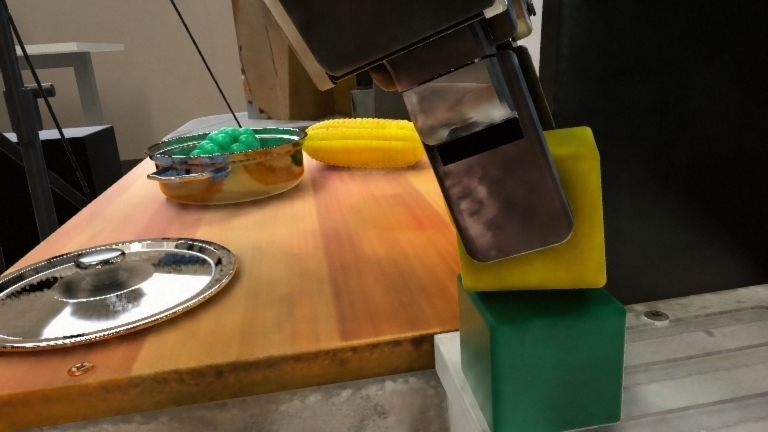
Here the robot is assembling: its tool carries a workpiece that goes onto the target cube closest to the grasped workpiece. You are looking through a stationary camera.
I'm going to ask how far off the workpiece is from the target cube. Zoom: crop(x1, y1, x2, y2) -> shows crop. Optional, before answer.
crop(390, 132, 690, 432)
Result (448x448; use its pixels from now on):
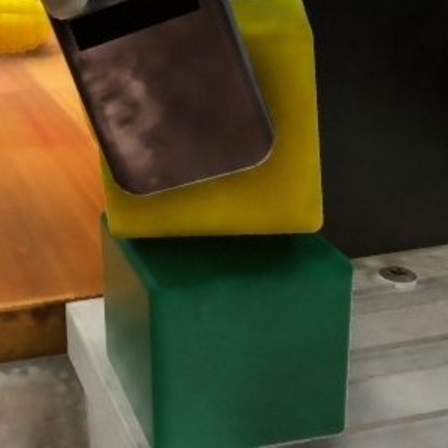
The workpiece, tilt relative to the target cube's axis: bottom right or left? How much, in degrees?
right, 6 degrees
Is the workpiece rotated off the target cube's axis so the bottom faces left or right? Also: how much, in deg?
right, 6 degrees
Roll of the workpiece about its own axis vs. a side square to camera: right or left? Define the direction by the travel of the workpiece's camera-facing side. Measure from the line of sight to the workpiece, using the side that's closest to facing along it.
left
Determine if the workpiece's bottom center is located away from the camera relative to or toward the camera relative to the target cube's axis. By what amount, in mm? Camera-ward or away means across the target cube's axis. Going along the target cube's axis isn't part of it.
away, 5.0 mm
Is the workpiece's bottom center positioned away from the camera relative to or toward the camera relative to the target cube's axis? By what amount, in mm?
away, 5.0 mm
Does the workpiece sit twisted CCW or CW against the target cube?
It sits twisted 24° CW.
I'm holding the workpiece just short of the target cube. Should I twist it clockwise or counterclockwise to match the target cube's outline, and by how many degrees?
Counterclockwise, 24 degrees.
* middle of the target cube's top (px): (216, 229)
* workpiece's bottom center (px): (215, 199)
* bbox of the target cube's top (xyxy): [98, 185, 359, 286]
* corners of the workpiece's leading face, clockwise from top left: (133, 171), (311, 161), (324, 236), (107, 242)
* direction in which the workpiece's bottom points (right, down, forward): [0.17, 0.95, 0.27]
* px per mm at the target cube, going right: 6.8
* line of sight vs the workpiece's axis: 67 degrees
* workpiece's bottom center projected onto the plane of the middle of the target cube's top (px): (215, 216)
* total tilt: 6 degrees
